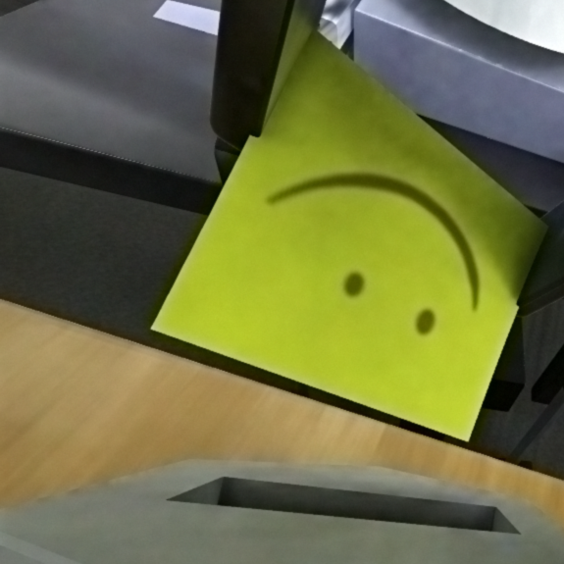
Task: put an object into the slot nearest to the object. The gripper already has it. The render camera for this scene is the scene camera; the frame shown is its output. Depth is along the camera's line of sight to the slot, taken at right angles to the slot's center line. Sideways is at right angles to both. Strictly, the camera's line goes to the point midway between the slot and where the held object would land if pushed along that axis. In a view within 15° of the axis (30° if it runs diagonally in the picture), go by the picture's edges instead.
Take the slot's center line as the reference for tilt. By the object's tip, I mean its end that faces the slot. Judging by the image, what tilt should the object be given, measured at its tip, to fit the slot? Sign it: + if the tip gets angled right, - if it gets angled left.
11°
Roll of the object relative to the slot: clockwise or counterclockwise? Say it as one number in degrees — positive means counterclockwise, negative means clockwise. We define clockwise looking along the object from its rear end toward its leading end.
20
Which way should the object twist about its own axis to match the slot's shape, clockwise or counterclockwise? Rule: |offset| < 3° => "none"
Clockwise
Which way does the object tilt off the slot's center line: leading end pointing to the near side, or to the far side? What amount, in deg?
Near side, 1°
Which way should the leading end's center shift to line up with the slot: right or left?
Right
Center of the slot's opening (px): (366, 504)
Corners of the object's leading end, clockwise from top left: (150, 329), (168, 335), (435, 430), (468, 442)
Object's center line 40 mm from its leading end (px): (413, 208)
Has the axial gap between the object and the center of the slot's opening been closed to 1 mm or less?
No
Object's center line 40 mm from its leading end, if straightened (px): (374, 190)
